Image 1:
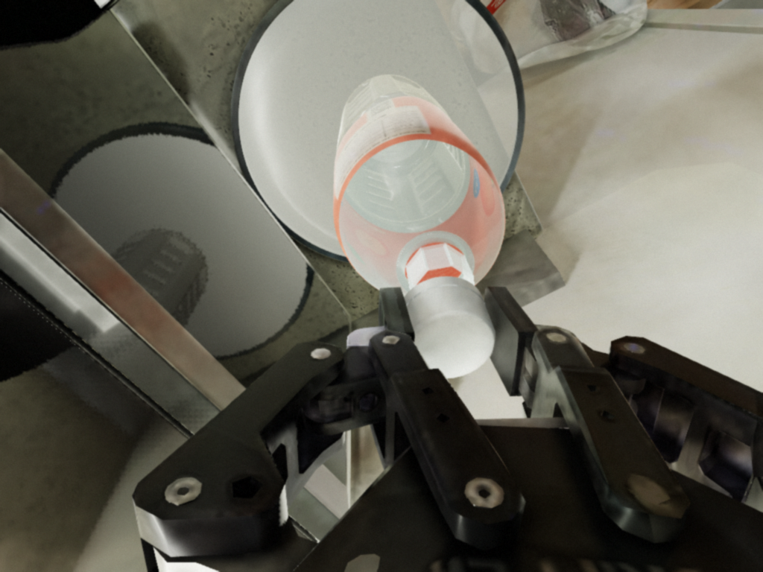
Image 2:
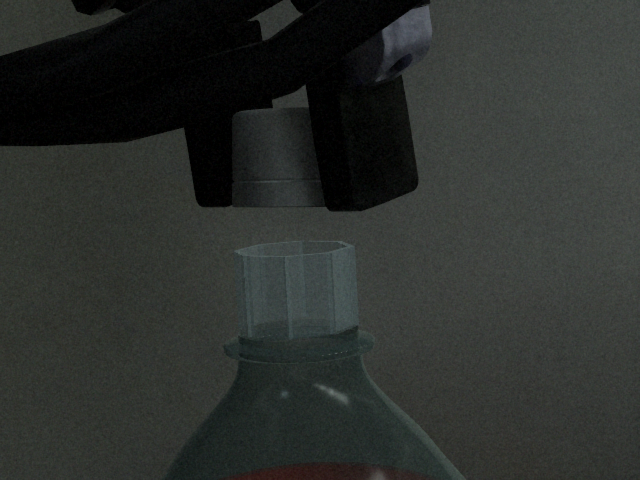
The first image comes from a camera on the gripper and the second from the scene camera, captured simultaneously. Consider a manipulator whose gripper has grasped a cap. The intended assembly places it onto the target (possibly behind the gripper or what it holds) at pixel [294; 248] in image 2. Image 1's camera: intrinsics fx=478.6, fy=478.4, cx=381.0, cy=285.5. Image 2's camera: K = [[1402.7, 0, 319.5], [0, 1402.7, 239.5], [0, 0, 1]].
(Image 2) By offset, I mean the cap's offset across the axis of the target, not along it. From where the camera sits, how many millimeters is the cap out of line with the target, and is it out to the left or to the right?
3.0 mm, to the right

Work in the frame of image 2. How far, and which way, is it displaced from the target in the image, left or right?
3.0 mm right

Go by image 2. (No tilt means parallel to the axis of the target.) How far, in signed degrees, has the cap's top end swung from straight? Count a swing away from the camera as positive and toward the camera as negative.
+5°

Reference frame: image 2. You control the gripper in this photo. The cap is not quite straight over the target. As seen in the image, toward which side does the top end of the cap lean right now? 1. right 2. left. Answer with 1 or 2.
1

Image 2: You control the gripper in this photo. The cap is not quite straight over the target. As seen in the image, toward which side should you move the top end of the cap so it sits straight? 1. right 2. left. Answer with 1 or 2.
2

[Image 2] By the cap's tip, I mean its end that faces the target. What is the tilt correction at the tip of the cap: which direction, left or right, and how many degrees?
Right, 2°
